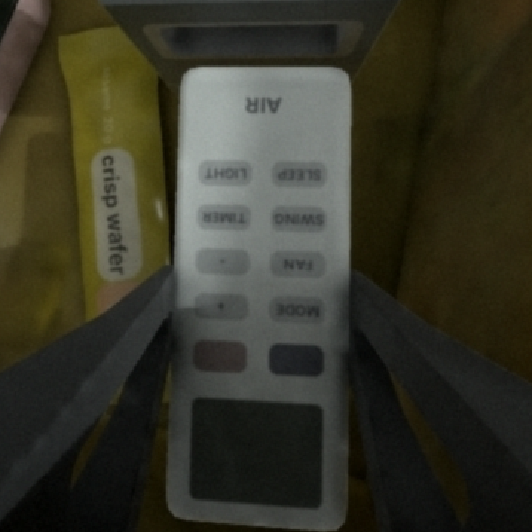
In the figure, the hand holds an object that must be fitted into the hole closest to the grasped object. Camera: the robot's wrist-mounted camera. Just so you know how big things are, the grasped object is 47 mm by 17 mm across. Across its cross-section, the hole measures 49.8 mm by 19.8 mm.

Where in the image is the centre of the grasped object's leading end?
[265, 74]
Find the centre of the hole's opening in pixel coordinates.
[252, 42]
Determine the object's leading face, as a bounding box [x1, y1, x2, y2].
[185, 63, 346, 83]
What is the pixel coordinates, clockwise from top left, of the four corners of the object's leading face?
[185, 64], [346, 63], [336, 83], [196, 83]
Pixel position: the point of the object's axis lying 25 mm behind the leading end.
[263, 160]
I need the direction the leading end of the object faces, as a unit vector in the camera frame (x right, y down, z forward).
[0.02, -1.00, 0.06]
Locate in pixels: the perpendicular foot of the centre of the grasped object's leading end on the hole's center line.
[251, 70]
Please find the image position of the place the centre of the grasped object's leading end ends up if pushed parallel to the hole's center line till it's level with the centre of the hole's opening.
[265, 46]
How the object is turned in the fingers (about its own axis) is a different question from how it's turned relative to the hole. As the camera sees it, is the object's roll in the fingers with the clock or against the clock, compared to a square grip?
against the clock
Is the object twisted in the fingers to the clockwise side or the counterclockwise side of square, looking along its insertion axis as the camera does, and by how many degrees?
the counterclockwise side, 3 degrees
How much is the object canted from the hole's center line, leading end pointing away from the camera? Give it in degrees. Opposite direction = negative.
-1
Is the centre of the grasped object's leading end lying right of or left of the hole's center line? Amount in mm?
3.8 mm right
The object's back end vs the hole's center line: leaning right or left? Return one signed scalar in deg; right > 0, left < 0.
0
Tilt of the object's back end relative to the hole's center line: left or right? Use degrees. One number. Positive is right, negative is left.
0
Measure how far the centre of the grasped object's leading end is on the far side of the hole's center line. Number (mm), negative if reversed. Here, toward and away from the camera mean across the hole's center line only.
2.7
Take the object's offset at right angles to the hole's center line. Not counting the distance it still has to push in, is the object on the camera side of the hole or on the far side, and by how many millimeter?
On the far side, 2.7 mm.
